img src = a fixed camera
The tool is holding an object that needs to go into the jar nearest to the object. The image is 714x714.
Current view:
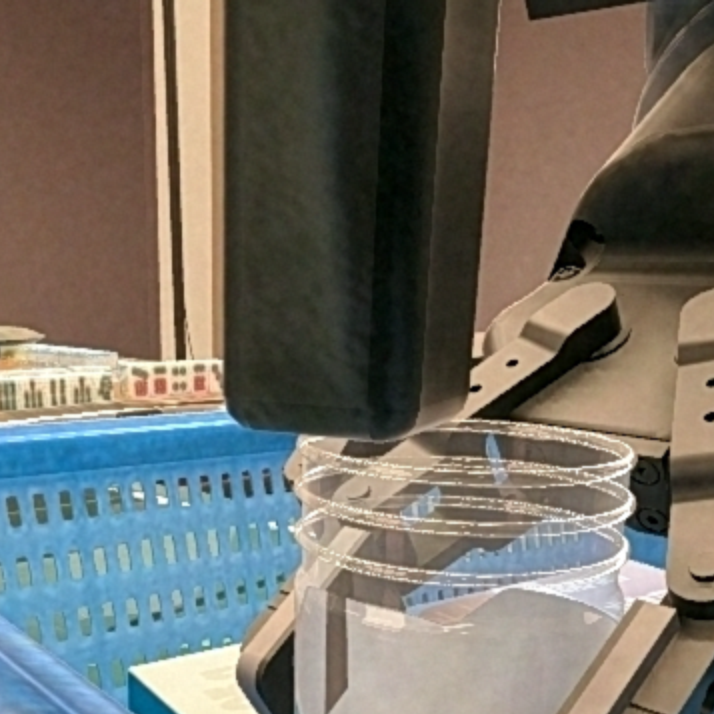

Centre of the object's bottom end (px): (349, 426)
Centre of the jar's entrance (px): (463, 442)
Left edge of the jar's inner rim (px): (308, 437)
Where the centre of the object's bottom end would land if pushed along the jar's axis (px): (348, 441)
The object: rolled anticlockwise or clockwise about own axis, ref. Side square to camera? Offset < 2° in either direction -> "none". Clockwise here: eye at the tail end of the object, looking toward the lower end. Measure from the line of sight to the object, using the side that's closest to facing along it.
Clockwise
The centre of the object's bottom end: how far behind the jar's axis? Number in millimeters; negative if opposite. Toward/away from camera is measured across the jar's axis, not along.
-3
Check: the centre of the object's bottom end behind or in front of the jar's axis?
In front
